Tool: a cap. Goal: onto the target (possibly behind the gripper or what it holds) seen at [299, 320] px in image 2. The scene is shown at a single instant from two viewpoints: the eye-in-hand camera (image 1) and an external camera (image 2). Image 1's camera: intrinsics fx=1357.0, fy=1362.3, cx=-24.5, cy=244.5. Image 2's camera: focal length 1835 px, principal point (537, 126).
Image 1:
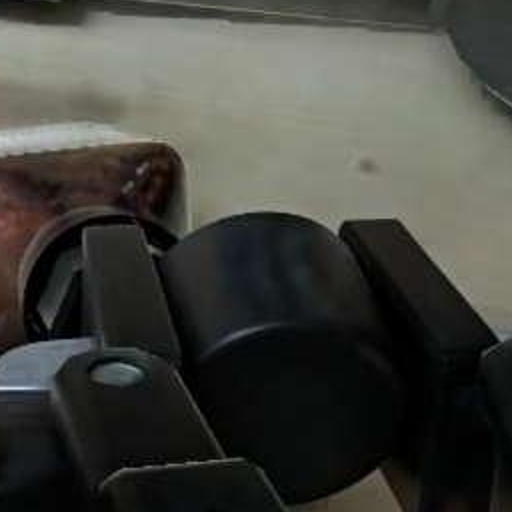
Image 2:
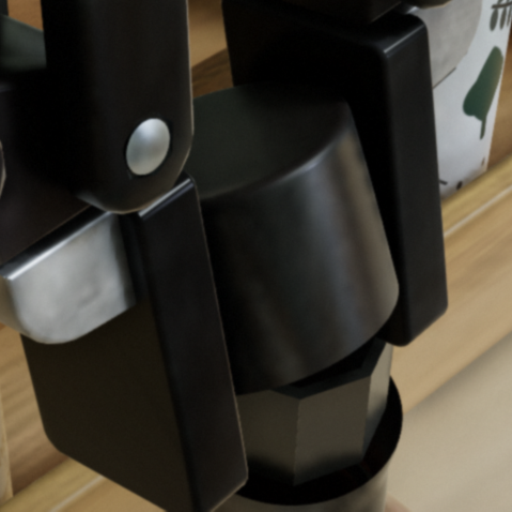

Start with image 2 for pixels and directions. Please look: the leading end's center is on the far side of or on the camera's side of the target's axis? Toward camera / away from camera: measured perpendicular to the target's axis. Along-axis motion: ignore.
Camera's side

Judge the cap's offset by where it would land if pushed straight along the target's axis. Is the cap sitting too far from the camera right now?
No

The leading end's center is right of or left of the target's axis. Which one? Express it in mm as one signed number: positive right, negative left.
-3

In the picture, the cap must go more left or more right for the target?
More right

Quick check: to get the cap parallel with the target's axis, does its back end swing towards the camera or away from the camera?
Towards

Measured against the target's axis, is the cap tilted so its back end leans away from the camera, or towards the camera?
Away

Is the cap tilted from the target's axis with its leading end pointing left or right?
Right

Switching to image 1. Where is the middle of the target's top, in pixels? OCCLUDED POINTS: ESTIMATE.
(133, 330)

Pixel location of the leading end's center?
(250, 303)

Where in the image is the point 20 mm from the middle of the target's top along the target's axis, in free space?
(163, 366)

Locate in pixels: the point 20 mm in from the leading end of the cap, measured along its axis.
(286, 421)

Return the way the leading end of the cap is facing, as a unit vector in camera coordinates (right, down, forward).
[-0.03, -0.59, 0.81]

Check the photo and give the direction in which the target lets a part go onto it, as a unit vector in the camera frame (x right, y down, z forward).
[-0.06, -0.14, 0.99]

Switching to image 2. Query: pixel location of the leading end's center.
(273, 320)

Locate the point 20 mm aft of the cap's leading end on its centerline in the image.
(211, 144)

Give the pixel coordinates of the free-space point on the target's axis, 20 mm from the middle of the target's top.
(308, 194)

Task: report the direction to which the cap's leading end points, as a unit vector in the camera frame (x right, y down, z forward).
[0.23, 0.88, 0.42]

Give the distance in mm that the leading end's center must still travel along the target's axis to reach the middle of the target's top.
15 mm

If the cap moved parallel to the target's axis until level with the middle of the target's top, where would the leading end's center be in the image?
(267, 410)

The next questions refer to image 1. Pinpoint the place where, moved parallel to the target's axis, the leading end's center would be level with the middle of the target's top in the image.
(221, 282)

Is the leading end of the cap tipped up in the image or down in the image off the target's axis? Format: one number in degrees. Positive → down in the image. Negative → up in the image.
-28

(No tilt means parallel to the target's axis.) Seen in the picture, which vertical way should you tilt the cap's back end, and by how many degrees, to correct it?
Up, 28°
